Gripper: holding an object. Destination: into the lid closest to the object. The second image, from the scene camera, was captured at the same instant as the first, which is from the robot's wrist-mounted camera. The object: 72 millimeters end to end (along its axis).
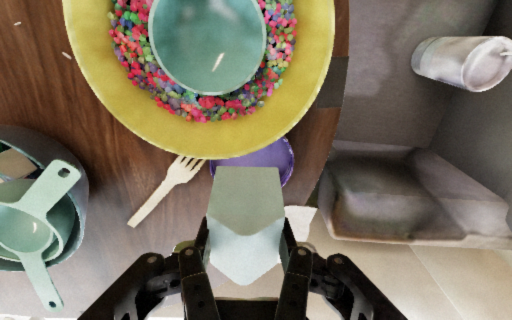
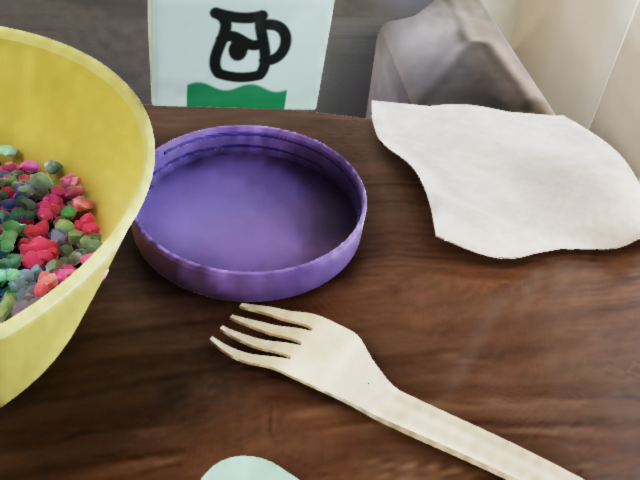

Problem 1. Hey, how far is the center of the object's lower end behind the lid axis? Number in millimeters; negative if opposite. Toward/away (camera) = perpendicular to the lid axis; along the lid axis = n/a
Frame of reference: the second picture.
-7.2

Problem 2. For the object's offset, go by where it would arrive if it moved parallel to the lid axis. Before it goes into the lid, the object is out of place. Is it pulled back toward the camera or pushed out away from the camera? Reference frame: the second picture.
Pulled back

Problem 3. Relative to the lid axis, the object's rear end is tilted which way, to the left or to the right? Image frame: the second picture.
Right
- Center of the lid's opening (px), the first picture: [251, 165]
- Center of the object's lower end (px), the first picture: [246, 190]
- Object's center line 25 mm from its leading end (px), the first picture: [246, 210]
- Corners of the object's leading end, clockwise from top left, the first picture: [216, 164], [278, 166], [272, 211], [218, 210]
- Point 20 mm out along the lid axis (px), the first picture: [252, 175]
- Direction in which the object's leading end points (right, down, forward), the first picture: [-0.02, -0.54, 0.84]
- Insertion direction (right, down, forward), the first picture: [-0.04, -0.49, 0.87]
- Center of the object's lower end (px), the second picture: [227, 67]
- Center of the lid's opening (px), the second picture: [249, 190]
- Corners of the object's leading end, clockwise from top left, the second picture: [147, 27], [291, 35], [316, 111], [150, 107]
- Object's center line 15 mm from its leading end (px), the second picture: [230, 25]
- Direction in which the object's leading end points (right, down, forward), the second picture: [-0.15, 0.73, 0.67]
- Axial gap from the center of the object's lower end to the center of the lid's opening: 57.9 mm
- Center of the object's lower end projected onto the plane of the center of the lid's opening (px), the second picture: [229, 201]
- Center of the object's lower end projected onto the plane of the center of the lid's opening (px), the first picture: [246, 158]

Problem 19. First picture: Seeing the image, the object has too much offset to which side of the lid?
The left

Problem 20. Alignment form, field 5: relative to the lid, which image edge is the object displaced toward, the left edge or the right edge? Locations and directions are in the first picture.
Left edge
